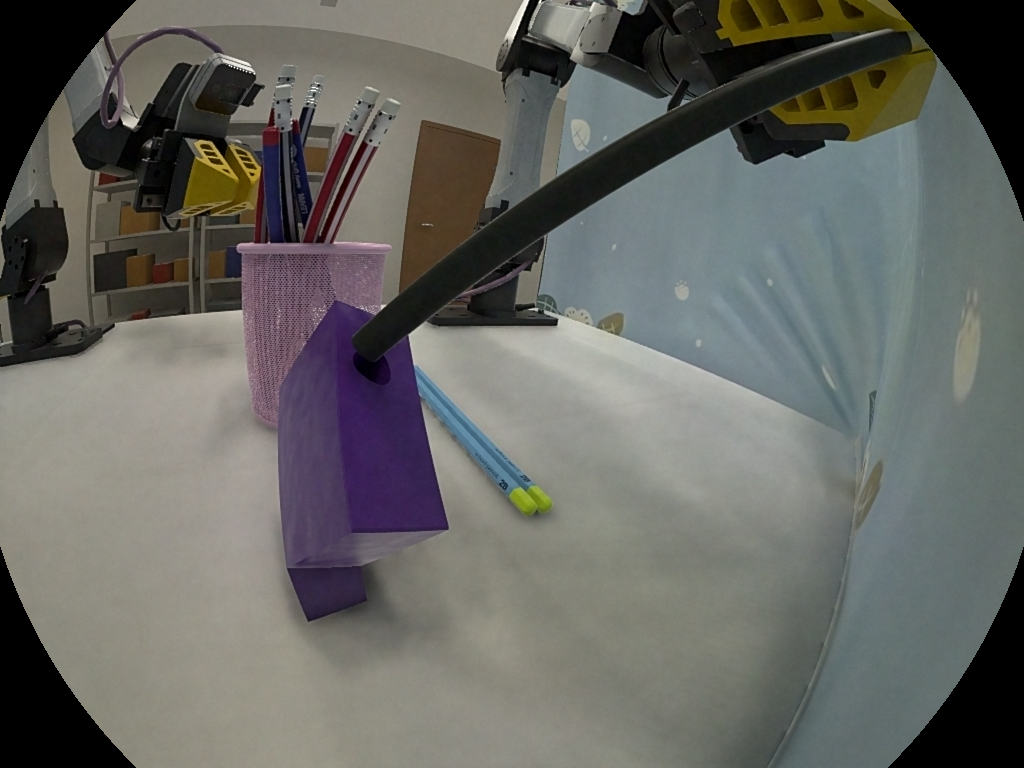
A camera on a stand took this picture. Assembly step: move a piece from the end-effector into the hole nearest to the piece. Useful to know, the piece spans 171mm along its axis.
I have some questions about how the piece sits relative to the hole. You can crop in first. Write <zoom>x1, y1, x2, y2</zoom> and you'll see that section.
<zoom>250, 230, 480, 460</zoom>
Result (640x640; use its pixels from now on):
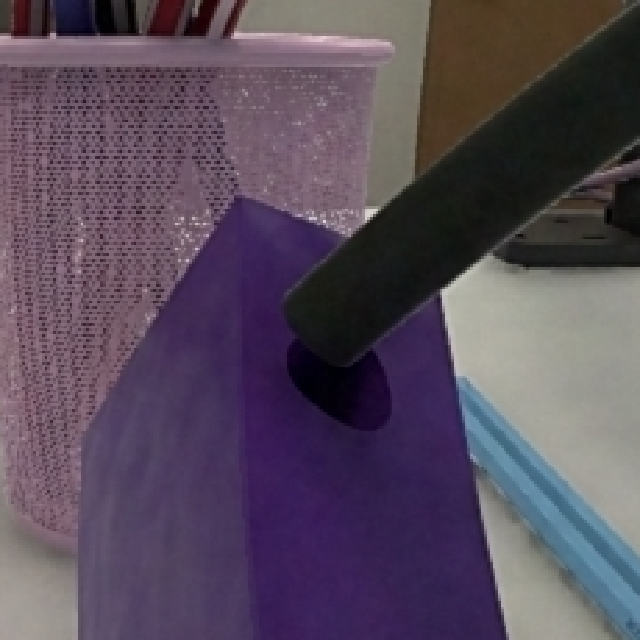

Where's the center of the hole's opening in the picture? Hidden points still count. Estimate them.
(342, 376)

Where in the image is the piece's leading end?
(321, 323)

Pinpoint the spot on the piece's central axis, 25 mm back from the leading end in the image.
(574, 117)

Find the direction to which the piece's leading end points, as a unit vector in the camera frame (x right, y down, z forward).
[-0.81, 0.48, 0.34]

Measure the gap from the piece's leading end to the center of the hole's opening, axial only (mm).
4.9 mm

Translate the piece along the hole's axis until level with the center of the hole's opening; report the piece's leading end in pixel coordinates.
(290, 360)

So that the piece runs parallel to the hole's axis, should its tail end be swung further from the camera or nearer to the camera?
nearer

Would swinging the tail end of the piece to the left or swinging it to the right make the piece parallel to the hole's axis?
left

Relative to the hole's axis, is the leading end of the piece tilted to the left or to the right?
left

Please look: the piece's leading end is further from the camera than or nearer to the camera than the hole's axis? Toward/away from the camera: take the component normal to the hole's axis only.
nearer

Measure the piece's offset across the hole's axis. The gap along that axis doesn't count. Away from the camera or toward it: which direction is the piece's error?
Toward the camera.

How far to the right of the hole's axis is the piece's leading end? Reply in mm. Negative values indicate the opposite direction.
-3.9

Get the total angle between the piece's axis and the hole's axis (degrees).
8°
